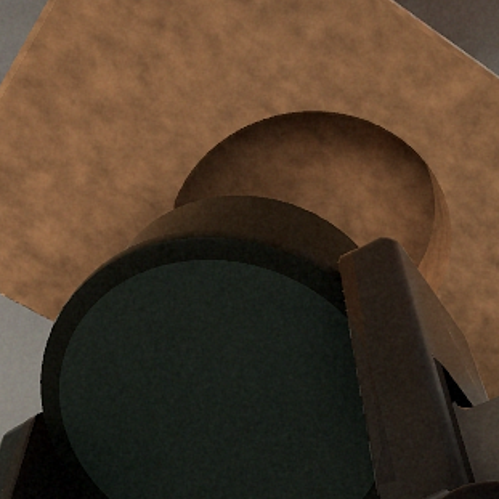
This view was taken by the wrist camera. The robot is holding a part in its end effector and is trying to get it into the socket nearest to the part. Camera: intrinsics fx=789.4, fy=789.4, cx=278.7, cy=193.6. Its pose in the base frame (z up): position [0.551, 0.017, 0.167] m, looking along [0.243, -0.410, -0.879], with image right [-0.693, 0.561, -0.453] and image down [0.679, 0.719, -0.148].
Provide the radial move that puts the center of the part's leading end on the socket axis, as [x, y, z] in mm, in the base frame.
[-13.1, 0.8, -0.7]

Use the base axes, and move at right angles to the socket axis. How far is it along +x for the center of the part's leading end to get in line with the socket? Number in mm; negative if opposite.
-13.1

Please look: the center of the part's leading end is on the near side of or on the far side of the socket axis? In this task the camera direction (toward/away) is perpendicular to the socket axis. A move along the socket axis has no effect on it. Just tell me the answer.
far side

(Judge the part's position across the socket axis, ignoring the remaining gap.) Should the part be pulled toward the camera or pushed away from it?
pulled

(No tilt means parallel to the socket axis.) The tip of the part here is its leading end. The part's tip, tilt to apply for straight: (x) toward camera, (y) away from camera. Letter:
x

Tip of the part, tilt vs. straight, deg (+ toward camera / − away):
-3.7°

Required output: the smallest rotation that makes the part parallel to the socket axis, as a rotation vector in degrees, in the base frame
[-9, -3, 3]
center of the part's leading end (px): (247,335)
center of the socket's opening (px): (309,248)
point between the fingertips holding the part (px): (229,369)
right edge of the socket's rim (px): (451,238)
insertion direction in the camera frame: [-0.03, -0.37, 0.93]
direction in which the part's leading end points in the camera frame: [0.12, -0.32, 0.94]

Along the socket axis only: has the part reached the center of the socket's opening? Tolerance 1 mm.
no
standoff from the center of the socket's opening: 10.8 mm
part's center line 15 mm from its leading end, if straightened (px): (246,397)
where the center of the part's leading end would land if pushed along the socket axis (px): (247,299)
